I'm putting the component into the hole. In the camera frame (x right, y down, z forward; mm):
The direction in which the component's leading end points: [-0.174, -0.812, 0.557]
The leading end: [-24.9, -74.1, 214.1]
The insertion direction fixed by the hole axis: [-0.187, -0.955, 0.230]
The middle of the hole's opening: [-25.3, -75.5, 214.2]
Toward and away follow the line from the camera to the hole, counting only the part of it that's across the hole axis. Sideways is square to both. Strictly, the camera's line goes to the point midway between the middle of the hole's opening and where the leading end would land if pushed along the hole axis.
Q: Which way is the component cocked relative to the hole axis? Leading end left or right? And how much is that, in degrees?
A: 0°
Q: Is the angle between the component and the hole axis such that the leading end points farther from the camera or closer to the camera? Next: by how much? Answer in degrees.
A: 21° farther
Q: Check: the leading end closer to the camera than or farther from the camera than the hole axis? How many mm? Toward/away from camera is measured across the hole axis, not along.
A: 0 mm
